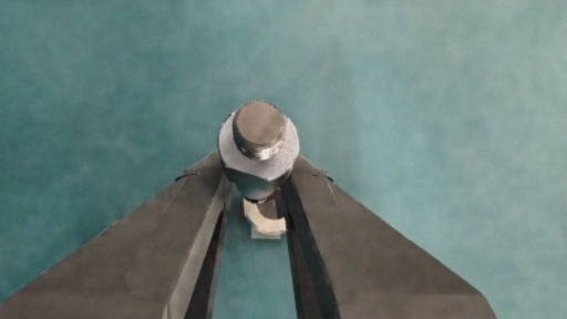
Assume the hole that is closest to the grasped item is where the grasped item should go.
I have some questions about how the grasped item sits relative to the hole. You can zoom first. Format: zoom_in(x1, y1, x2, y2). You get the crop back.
zoom_in(190, 120, 320, 250)
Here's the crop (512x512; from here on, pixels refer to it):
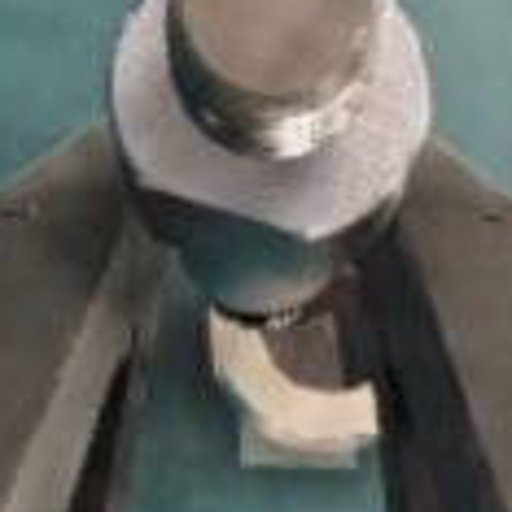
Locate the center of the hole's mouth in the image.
[332, 318]
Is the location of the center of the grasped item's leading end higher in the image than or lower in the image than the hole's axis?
higher
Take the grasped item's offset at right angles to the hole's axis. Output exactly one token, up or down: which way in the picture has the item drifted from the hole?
up
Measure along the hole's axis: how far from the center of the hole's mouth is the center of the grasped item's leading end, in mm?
Unclear from nearly end-on: about 0 to 10 mm. A side view would settle it.
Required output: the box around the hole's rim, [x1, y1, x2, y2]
[257, 247, 406, 392]
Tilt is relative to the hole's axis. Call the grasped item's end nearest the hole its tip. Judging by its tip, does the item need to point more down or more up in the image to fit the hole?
down
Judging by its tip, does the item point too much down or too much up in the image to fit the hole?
up
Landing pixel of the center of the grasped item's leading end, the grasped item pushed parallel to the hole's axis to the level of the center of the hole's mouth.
[258, 295]
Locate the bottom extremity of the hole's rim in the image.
[331, 392]
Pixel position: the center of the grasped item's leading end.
[259, 276]
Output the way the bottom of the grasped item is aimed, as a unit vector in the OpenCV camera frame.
[-0.08, 0.29, 0.95]
